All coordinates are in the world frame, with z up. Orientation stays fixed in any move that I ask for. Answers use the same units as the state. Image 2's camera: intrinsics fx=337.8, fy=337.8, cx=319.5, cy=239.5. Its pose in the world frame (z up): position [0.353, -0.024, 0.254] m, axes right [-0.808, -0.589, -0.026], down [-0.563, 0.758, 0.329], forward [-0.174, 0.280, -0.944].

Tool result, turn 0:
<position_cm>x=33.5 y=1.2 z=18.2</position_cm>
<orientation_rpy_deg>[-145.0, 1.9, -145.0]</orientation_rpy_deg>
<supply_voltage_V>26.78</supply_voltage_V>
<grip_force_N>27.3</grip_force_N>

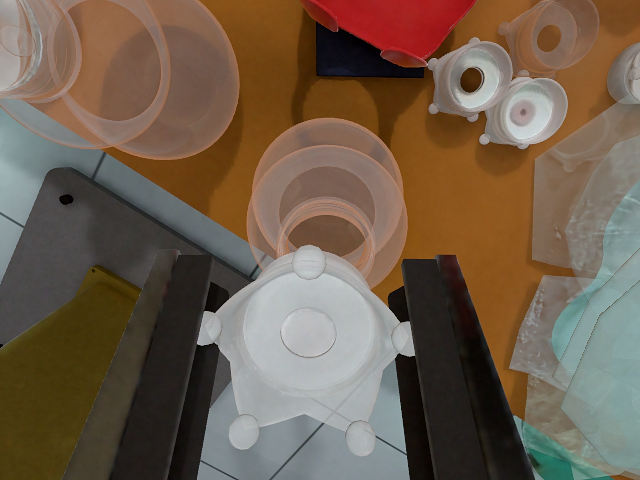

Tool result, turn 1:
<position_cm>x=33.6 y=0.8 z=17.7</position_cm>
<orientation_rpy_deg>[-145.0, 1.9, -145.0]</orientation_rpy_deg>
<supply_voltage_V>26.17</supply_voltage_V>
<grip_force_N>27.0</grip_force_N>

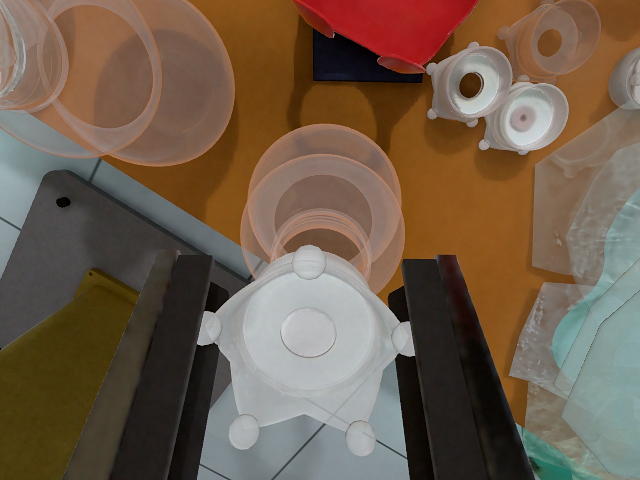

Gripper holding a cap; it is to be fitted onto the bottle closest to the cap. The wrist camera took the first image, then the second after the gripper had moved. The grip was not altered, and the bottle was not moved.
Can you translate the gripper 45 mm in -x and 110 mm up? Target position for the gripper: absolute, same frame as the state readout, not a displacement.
x=29.1 y=0.8 z=28.7
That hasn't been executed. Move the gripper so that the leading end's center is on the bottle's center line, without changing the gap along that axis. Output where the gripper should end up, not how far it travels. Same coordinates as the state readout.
x=33.7 y=0.4 z=17.7
